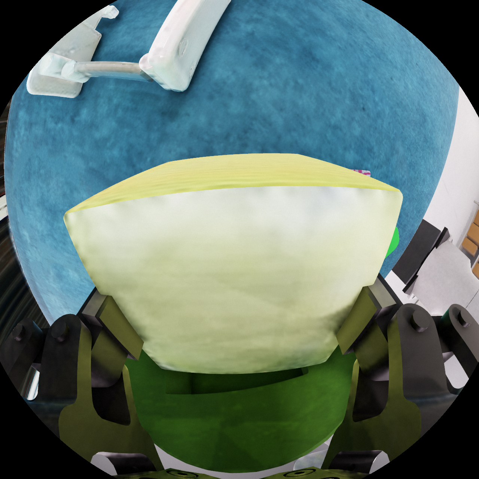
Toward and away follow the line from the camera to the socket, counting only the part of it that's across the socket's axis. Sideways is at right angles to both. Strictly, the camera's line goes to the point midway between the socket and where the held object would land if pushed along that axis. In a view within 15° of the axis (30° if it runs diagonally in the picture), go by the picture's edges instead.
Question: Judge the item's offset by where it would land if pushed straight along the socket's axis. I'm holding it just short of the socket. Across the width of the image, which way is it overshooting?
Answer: To the right.

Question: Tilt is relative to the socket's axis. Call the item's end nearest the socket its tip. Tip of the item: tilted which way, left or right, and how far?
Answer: 11° to the left

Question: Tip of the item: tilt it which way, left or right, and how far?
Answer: 11° to the right

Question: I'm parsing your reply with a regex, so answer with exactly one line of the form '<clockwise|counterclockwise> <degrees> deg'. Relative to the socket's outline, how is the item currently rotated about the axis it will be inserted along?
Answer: clockwise 5 deg

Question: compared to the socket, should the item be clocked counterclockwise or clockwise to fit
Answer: counterclockwise

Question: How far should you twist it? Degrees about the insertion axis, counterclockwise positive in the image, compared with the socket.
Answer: +5
